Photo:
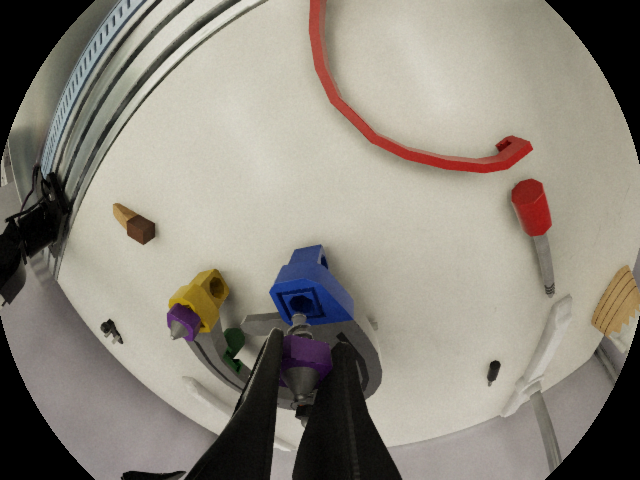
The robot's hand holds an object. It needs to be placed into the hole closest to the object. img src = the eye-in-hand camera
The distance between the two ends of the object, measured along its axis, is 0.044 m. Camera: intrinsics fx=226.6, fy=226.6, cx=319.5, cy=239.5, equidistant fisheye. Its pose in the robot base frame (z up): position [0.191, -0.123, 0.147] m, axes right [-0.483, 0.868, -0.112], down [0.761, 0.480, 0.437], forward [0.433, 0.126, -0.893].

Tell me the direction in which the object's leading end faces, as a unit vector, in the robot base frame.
[0.11, -0.16, -0.98]
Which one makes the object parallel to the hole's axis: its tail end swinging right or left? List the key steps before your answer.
Leading end at (298, 315)
30 mm back along its center line: (300, 367)
If it were straight, that would be at (284, 367)
The difference has a component of 14.9 px right
At about 2.64 px/mm, that's 14.9 / 2.64 = 5.6 mm
Its tail end leans asin(5.6 / 30) = 11° that way, so its leading end points left
Answer: Left
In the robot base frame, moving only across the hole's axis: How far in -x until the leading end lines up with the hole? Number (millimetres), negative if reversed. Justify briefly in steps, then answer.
Move right ≈ 0.1 mm, along [-0.27, 0.96, 0.00]
Move away from the camera ≈ 0.2 mm, along [0.96, 0.27, 0.00]
x: 0.1 × -0.27 + 0.2 × 0.96 = 0.2 mm
Answer: -0.2
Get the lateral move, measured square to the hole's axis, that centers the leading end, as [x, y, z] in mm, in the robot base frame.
[0.1, 0.2, 0.0]
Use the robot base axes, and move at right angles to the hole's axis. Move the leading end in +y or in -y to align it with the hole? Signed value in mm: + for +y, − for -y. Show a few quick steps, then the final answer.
Move right ≈ 0.1 mm, along [-0.27, 0.96, 0.00]
Move away from the camera ≈ 0.2 mm, along [0.96, 0.27, 0.00]
y: 0.1 × 0.96 + 0.2 × 0.27 = 0.2 mm
Answer: 0.2
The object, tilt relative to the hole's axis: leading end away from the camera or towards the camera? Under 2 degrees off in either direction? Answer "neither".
Away
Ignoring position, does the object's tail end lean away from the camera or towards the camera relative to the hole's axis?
Towards
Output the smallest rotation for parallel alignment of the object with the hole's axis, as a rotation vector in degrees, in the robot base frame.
[9, 7, 0]
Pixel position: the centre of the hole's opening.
(301, 305)
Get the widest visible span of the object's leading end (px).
13 px
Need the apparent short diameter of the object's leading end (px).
9 px
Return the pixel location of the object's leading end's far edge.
(297, 319)
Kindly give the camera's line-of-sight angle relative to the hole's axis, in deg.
44 degrees
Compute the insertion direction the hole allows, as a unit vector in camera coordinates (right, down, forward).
[0.11, -0.44, 0.89]
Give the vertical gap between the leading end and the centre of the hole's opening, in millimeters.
6.8 mm
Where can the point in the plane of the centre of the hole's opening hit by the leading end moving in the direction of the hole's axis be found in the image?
(301, 305)
